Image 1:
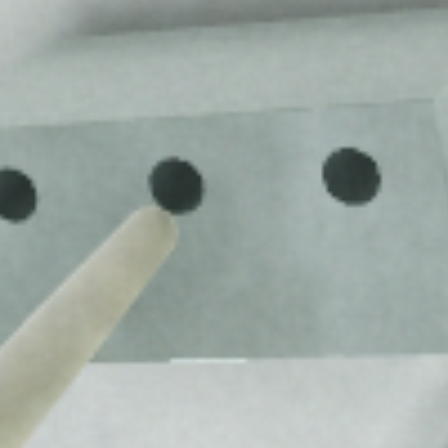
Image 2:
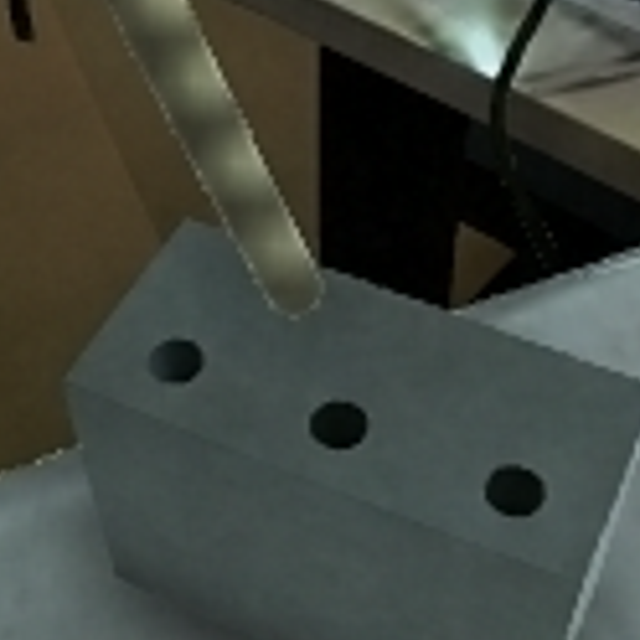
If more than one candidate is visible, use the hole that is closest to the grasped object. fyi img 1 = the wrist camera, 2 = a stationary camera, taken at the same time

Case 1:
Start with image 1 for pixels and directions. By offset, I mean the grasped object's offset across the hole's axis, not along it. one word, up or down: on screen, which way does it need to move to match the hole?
down
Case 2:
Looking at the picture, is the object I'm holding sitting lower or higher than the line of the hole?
higher
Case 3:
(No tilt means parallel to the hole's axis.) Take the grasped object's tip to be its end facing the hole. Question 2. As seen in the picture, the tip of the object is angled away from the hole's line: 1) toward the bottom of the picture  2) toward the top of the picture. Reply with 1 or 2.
1
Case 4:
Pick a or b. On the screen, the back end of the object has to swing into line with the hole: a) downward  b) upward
a
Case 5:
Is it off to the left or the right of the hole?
right
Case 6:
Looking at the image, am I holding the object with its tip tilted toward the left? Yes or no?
Yes
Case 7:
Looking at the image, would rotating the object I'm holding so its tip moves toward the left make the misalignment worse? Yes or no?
Yes
